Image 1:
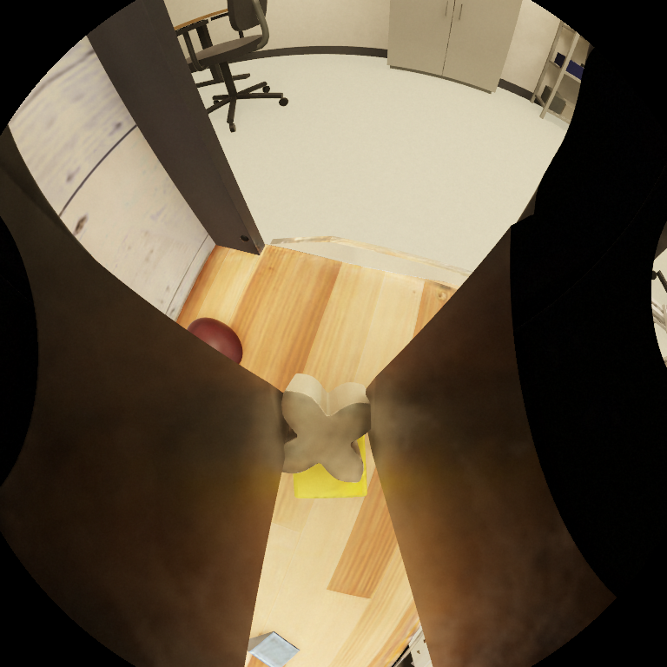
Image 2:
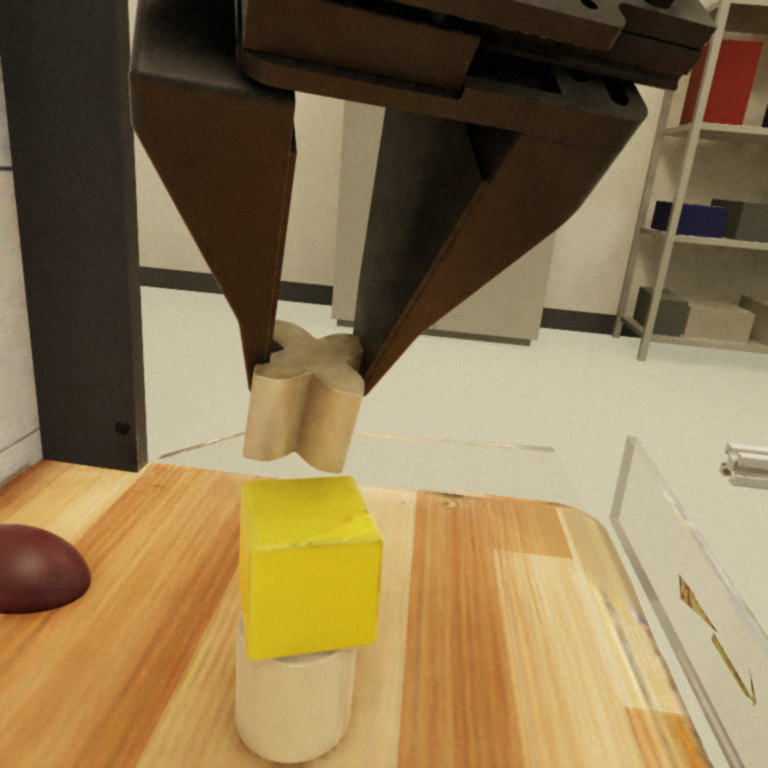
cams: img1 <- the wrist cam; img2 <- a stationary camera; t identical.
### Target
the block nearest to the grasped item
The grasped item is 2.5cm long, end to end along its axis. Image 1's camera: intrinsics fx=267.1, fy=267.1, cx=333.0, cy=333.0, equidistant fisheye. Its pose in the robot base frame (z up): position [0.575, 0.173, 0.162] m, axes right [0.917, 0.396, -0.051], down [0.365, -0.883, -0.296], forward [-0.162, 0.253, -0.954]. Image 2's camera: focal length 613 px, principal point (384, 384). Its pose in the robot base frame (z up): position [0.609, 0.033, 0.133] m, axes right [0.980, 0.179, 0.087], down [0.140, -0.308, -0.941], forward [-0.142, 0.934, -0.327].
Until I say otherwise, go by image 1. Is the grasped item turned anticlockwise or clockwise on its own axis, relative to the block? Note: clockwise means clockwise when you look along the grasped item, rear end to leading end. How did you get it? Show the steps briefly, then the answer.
Across its leading end, its midline runs from (289, 405) to (358, 416)
Matched to the block, that would run from (289, 413) to (359, 409)
So it's rolled about 13° clockwise
=> clockwise

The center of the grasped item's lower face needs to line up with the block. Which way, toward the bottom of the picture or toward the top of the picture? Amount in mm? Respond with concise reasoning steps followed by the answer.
Leading end at (324, 411), block at (328, 463)
Gap along the axis ≈ 9.2 mm
Pushed straight on, it lands at (326, 411)
Its miss has a component of 51.8 px toward the top of the picture
Scale that way ≈ 2.57 px/mm
Offset = 51.8 / 2.57 = 20.2 mm
=> down, 20.2 mm

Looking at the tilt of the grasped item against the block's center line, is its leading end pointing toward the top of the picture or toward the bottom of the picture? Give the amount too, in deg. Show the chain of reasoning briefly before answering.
Leading end at (324, 411)
20 mm back along its center line: (323, 433)
If it were straight, that would be at (317, 410)
The difference has a component of 22.9 px toward the bottom of the picture
At about 3.59 px/mm, that's 22.9 / 3.59 = 6.4 mm
Its rear end leans asin(6.4 / 20) = 19° that way, so its leading end points toward the top of the picture
=> up, 19°

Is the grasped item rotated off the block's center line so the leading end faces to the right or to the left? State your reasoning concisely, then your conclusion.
Leading end at (324, 411)
20 mm back along its center line: (323, 433)
If it were straight, that would be at (317, 410)
The difference has a component of 5.7 px to the right
At about 3.64 px/mm, that's 5.7 / 3.64 = 1.6 mm
Its rear end leans asin(1.6 / 20) = 5° that way, so its leading end points to the left
=> left

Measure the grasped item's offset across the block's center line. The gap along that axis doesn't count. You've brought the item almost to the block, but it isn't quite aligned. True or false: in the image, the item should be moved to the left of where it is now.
False

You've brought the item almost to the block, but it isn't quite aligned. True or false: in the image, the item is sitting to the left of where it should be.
True

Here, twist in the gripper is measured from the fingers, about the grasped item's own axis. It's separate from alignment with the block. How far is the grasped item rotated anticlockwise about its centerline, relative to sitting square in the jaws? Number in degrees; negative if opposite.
-13
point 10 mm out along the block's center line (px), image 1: (326, 468)
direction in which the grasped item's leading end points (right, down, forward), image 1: [-0.03, -0.02, 1.00]
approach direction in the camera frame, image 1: [0.05, 0.30, 0.95]
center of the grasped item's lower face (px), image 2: (298, 433)
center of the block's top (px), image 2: (308, 506)
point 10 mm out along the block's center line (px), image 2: (310, 467)
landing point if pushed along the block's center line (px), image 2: (296, 466)

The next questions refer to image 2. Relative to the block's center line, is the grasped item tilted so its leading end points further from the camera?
yes

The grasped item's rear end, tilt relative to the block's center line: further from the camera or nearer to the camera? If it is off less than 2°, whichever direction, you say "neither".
nearer

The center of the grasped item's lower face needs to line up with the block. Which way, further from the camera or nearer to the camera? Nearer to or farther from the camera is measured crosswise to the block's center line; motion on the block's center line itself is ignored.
nearer

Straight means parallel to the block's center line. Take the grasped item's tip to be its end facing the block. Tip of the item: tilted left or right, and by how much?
Left by 7°
